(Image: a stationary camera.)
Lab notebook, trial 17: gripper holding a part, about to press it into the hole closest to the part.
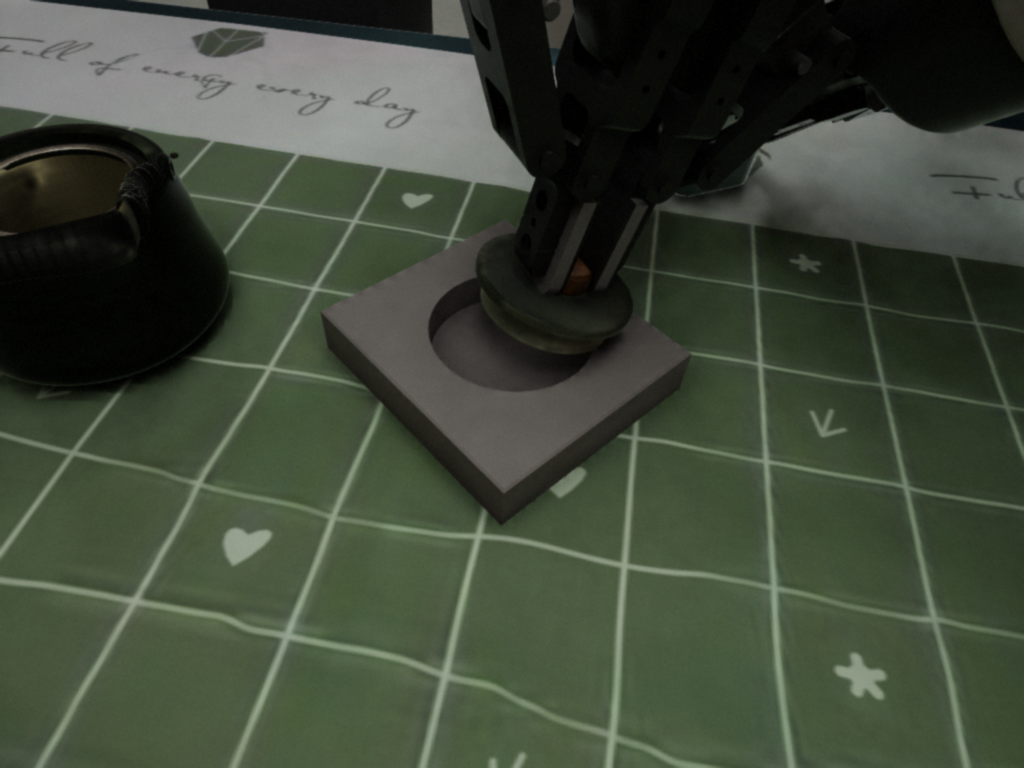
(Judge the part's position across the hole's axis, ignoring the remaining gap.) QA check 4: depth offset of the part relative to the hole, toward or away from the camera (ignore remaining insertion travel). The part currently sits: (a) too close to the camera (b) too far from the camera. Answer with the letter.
b
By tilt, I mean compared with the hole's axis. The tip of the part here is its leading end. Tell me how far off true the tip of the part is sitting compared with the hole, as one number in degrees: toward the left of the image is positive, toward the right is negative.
14°
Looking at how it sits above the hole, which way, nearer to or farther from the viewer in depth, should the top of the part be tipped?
Toward the viewer
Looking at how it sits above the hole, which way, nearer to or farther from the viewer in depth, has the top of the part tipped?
Away from the viewer
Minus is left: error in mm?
11 mm
